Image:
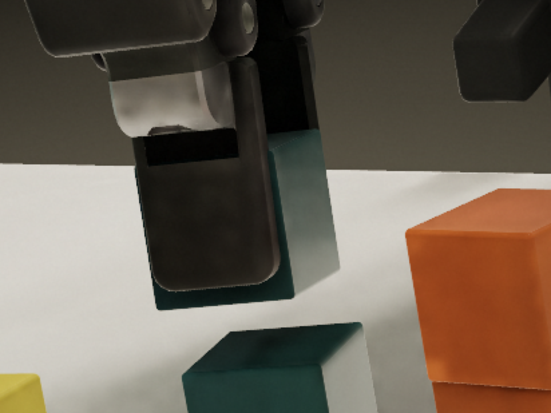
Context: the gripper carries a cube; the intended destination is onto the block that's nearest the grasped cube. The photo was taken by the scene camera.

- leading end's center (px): (249, 291)
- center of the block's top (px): (272, 347)
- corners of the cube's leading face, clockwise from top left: (155, 312), (208, 283), (342, 271), (294, 300)
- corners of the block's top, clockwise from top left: (178, 374), (227, 330), (364, 320), (319, 364)
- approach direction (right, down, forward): [0.17, 0.95, 0.25]
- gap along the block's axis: 9.8 mm
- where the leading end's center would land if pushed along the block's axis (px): (259, 345)
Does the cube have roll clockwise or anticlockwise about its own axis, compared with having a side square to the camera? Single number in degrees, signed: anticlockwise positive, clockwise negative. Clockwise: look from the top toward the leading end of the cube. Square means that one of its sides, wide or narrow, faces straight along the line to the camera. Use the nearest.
-22
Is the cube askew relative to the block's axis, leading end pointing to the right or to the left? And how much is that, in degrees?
1° left
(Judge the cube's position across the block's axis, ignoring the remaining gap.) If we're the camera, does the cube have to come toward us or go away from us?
toward us
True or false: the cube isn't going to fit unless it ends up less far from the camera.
True
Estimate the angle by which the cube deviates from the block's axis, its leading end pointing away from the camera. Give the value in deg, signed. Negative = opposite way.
-5
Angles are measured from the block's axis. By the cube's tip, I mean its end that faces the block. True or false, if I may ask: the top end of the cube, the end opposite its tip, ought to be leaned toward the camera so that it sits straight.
True
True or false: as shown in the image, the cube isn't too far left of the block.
False
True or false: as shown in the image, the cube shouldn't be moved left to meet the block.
True
